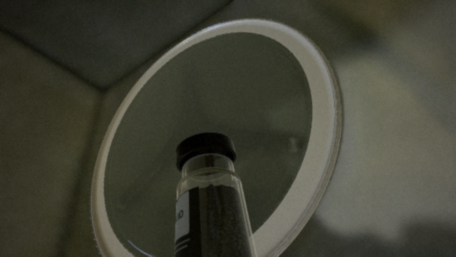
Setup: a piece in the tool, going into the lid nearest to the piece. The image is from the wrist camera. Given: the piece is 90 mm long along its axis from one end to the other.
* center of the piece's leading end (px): (208, 168)
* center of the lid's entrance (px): (207, 162)
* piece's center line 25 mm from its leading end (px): (211, 201)
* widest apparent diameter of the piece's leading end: 51 px
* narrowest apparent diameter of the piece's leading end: 28 px
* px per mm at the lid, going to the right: 1.4
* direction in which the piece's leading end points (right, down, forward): [-0.15, -0.71, 0.69]
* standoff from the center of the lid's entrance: 4 mm
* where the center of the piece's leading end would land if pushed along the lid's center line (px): (207, 164)
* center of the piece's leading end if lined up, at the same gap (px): (208, 167)
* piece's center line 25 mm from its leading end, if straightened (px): (213, 202)

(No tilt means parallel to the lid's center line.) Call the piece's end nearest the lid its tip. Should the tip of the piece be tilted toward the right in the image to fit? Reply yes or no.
no

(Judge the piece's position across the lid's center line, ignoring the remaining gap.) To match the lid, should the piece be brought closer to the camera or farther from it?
Closer

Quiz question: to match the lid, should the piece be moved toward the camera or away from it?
Toward it

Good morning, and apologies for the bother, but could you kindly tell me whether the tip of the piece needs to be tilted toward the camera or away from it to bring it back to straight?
Toward
